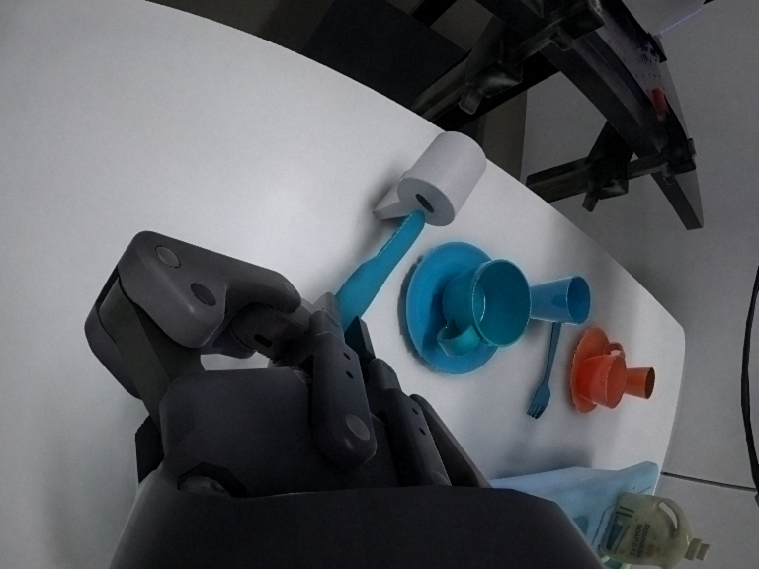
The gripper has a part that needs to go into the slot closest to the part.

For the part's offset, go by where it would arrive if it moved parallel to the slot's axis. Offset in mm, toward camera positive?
-6.5 mm

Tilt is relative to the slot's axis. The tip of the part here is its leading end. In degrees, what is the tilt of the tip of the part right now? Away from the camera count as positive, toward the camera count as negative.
+11.1°
